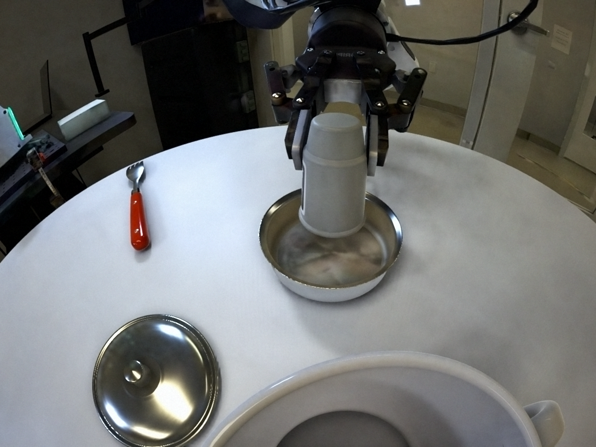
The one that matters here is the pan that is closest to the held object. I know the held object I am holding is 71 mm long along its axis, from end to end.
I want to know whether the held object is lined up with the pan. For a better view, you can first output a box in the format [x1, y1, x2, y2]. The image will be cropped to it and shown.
[210, 70, 460, 320]
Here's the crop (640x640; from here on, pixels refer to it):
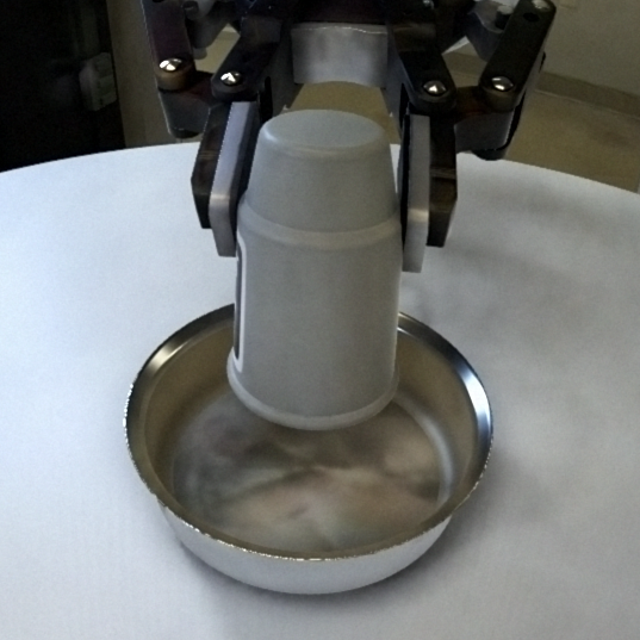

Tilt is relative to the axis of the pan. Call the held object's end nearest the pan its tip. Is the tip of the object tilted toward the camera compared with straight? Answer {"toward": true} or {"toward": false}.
{"toward": true}

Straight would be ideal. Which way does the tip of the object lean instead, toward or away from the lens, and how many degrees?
Toward the lens, 2°

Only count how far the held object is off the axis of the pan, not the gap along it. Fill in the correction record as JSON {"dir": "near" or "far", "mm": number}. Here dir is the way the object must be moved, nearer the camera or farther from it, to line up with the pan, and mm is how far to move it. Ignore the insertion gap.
{"dir": "near", "mm": 7.9}

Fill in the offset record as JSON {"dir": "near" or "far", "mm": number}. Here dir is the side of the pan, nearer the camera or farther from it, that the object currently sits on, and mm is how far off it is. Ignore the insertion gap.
{"dir": "far", "mm": 7.9}

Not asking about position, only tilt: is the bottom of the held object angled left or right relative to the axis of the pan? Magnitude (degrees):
1 degree left

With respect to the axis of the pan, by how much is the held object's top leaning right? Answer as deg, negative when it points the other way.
+1

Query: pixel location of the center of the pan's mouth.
(309, 401)

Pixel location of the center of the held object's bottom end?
(312, 374)

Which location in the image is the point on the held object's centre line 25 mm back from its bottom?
(317, 297)

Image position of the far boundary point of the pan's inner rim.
(313, 295)

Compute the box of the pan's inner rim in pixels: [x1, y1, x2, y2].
[131, 295, 487, 555]

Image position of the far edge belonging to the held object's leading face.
(314, 324)

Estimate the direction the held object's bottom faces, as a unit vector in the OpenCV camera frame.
[0.03, 0.74, 0.67]

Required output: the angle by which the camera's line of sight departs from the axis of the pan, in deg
45

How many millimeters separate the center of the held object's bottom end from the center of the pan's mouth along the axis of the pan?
2.8 mm

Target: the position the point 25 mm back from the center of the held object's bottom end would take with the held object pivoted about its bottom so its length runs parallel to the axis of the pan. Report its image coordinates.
(315, 299)

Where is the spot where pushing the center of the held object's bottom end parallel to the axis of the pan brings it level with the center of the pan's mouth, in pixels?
(312, 381)
